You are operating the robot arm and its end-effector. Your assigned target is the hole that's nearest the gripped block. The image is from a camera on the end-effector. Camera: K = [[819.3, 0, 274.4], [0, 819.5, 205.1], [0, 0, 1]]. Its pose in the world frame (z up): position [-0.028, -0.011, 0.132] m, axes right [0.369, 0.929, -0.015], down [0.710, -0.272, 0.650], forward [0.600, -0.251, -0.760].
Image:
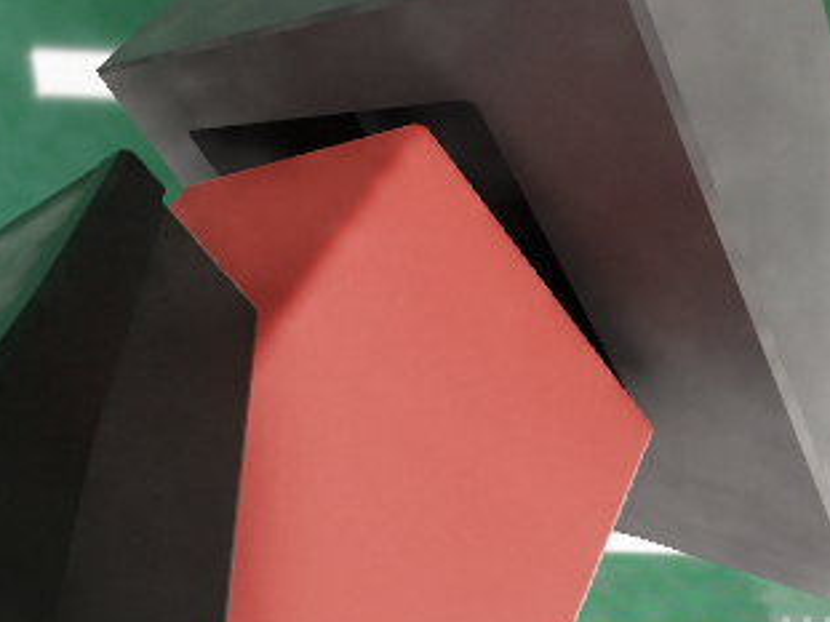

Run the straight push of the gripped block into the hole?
No. Turn the gripped block 9° clockwise, as seen from its rear end. Shift the gripped block 0.0018 m left and 0.0017 m away from the camera. Then push it straight in.
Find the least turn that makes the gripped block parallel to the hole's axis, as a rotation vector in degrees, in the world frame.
[0, 0, 0]
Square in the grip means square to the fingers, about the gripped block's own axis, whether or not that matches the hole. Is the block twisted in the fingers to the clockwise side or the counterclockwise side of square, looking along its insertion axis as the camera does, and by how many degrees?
the counterclockwise side, 5 degrees
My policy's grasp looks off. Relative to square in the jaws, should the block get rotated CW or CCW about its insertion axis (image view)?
CW
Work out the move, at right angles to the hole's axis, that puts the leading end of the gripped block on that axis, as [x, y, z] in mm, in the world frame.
[0.3, -2.0, -1.4]
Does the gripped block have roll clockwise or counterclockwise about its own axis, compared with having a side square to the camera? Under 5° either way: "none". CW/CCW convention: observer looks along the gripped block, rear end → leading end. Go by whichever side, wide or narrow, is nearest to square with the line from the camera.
Clockwise
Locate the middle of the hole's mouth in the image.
[395, 261]
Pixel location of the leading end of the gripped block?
[397, 292]
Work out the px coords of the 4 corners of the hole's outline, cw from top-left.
[185, 130], [473, 98], [637, 412], [350, 354]
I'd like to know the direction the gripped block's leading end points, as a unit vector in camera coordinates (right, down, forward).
[0.55, -0.69, 0.47]
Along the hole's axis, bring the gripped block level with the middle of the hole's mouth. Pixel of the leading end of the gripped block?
[415, 264]
